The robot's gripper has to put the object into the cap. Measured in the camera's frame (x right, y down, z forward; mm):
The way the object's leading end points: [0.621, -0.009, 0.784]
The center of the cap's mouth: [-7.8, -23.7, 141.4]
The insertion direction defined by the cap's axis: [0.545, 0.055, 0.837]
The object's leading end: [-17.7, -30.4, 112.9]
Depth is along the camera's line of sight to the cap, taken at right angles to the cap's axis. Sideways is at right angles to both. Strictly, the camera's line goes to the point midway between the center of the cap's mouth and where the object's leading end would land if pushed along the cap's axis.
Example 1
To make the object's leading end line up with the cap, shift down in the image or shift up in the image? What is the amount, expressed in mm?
7.5 mm down
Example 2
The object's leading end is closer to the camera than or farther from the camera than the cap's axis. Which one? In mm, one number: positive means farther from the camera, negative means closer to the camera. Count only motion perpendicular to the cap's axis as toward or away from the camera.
-4.9
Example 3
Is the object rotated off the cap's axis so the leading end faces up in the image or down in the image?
Up
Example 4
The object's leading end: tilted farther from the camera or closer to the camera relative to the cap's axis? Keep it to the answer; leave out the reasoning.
Closer
